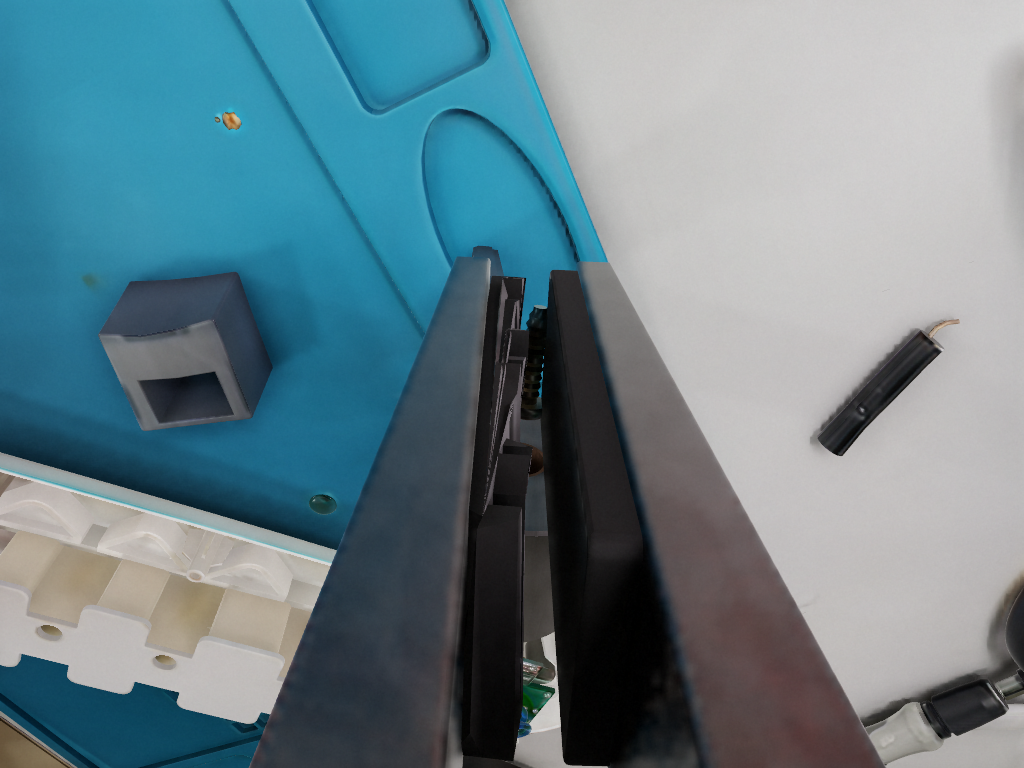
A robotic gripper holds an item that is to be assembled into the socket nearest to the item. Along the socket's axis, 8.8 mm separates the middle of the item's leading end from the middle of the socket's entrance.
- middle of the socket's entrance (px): [518, 458]
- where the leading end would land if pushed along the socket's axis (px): [513, 470]
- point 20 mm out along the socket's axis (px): [545, 325]
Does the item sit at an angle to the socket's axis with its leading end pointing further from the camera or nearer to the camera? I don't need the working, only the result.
nearer
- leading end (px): [524, 415]
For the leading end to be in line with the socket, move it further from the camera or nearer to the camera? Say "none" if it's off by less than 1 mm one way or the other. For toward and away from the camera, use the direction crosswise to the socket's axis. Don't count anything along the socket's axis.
further
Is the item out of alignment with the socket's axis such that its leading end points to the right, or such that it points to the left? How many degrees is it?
right, 1.5 degrees
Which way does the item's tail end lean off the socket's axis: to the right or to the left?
left
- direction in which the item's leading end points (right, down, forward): [-0.14, 0.91, 0.39]
